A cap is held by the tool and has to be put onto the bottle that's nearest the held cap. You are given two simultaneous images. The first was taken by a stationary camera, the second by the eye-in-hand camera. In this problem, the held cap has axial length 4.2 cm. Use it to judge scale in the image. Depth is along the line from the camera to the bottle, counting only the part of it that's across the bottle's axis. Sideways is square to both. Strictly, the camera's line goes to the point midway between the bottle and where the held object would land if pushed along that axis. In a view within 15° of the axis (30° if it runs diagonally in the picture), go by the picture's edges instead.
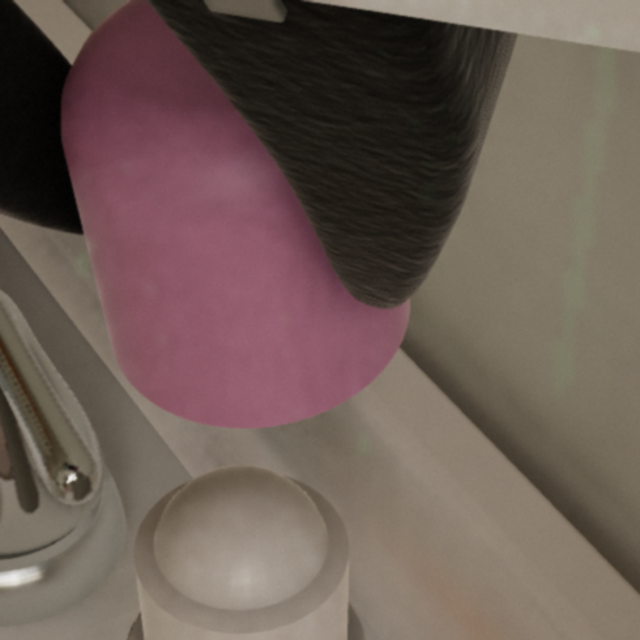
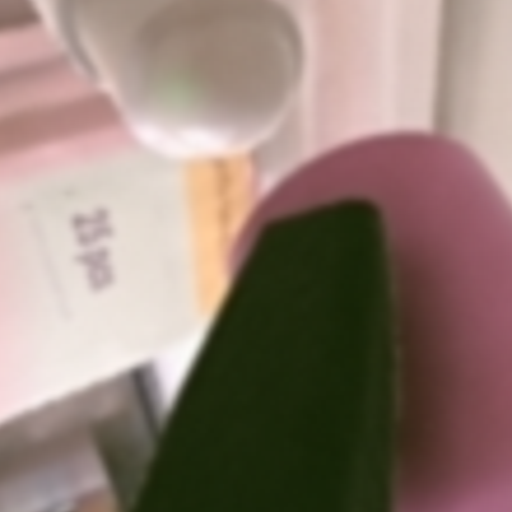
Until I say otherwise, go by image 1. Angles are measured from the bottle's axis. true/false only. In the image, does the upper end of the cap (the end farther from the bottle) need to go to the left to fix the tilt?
false
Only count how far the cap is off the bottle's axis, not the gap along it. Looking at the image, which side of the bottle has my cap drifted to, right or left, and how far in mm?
Right, 4 mm
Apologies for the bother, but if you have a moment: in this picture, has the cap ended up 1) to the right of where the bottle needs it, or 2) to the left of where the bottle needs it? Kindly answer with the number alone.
1
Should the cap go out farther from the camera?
No
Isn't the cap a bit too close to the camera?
No
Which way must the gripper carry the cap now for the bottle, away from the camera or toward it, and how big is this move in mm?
Toward the camera, 1 mm.
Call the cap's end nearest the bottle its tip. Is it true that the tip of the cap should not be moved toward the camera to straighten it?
No
